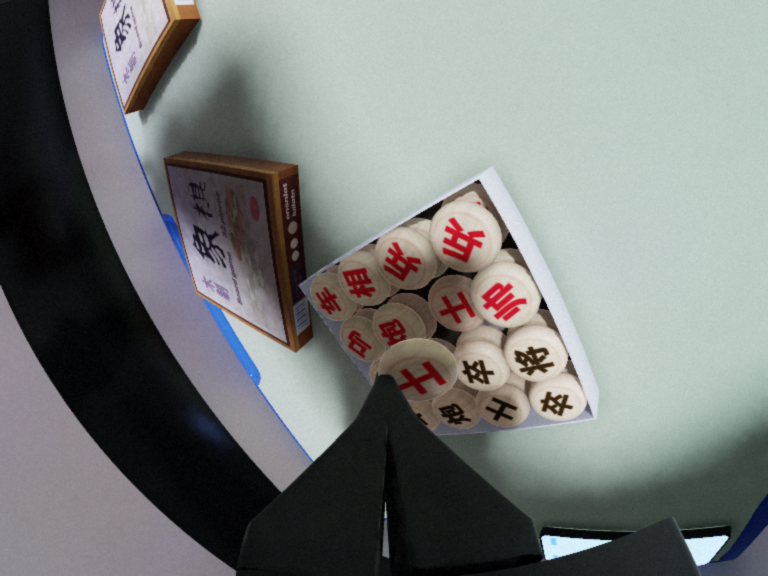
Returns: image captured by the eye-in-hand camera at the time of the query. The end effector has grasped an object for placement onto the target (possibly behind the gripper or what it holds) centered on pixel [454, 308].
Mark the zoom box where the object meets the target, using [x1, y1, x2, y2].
[360, 250, 560, 450]
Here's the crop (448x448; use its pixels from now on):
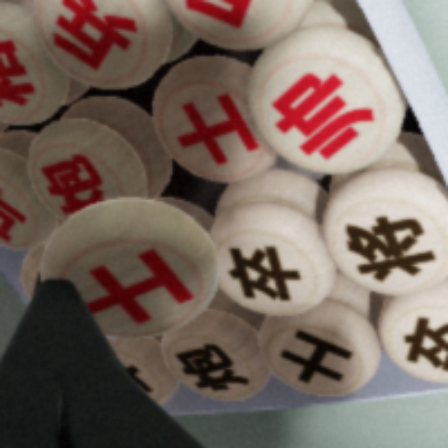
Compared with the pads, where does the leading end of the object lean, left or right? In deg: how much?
Right, 4°
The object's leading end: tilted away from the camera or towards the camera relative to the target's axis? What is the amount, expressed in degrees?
Away, 11°
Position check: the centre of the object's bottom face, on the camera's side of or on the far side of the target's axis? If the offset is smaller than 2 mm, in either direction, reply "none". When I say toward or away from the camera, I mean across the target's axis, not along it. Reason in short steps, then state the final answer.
Leading end at (129, 253), target at (211, 131)
Gap along the axis ≈ 35.3 mm
Pushed straight on, it lands at (210, 132)
Its miss has a component of 1.2 px away from the camera
Scale that way ≈ 4.12 px/mm
Offset = 1.2 / 4.12 = 0.3 mm
Final answer: none
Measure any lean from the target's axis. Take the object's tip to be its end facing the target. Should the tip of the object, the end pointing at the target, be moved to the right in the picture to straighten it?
Yes
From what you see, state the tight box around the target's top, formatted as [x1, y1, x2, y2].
[150, 73, 274, 184]
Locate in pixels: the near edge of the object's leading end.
(161, 196)
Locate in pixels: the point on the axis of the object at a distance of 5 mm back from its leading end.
(129, 277)
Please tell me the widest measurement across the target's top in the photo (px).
132 px
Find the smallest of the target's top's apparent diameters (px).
102 px
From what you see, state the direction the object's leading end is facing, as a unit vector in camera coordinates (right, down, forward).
[0.07, -0.54, 0.84]
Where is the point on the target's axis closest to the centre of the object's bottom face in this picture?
(130, 252)
